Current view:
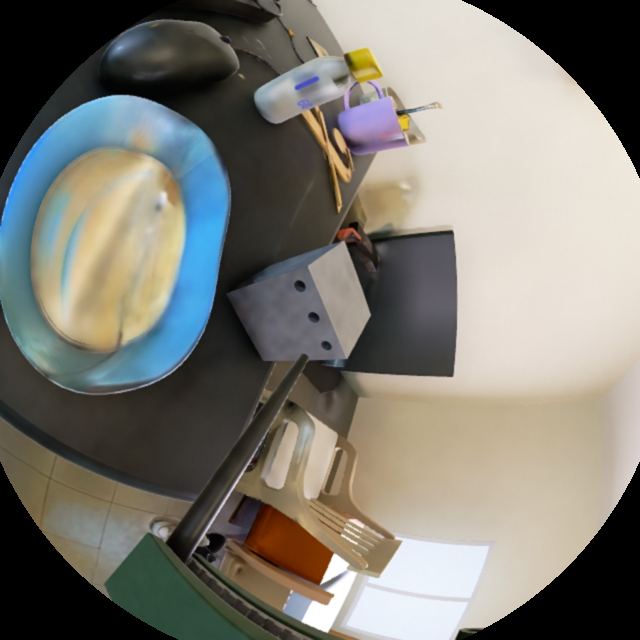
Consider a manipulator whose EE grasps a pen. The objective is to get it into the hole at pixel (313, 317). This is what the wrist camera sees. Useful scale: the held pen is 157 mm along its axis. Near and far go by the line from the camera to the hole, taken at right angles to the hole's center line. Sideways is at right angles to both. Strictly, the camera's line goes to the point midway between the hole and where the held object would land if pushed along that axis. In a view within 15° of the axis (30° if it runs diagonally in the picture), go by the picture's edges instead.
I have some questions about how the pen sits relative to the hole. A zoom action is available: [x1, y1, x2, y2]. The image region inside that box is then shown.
[240, 290, 370, 420]
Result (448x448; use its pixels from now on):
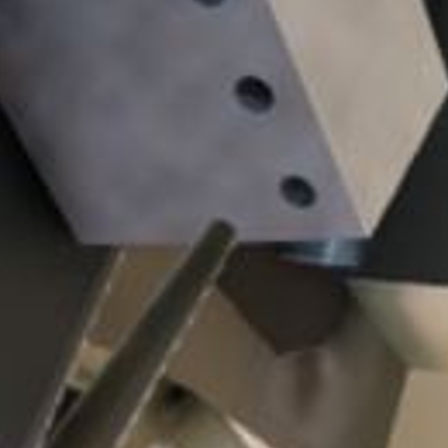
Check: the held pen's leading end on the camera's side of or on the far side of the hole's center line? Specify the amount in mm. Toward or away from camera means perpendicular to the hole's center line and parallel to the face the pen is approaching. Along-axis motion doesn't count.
Far side, 0.9 mm
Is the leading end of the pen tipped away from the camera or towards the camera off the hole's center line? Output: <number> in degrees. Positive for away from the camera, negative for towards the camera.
3.7
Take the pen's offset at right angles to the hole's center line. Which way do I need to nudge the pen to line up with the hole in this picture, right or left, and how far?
Left, 7.8 mm
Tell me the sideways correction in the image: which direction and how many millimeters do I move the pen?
Left, 7.8 mm
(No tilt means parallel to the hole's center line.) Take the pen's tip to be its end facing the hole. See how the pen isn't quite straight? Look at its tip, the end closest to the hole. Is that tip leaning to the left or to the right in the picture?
Left
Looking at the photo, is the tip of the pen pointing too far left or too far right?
It's pointing too far left.
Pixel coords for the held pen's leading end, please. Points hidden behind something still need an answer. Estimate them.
[224, 227]
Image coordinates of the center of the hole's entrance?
[254, 94]
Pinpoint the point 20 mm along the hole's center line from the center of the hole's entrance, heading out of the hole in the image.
[178, 180]
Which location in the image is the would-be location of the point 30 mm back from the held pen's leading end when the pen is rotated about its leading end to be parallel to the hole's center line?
[81, 412]
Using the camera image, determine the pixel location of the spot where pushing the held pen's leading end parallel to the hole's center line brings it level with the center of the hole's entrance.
[295, 134]
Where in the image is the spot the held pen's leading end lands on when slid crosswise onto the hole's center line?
[177, 181]
